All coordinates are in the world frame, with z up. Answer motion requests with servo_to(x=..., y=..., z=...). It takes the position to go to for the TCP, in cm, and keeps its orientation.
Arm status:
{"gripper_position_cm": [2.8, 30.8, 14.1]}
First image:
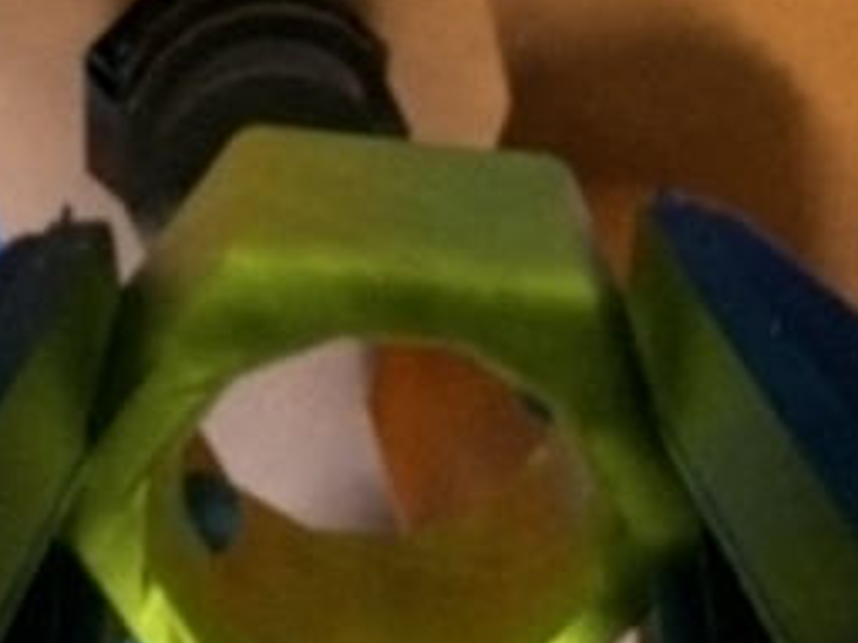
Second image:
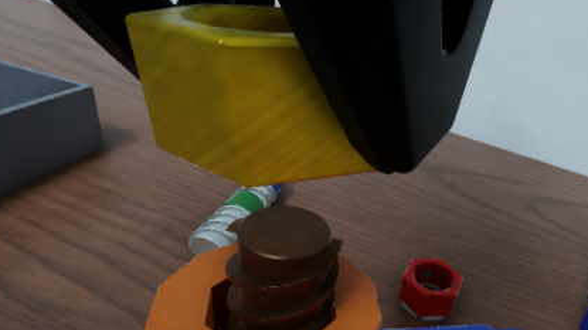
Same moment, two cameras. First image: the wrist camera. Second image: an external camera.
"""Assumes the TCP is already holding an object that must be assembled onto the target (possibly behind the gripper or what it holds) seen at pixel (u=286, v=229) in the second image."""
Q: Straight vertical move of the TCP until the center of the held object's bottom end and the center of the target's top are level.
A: servo_to(x=2.8, y=30.8, z=12.1)
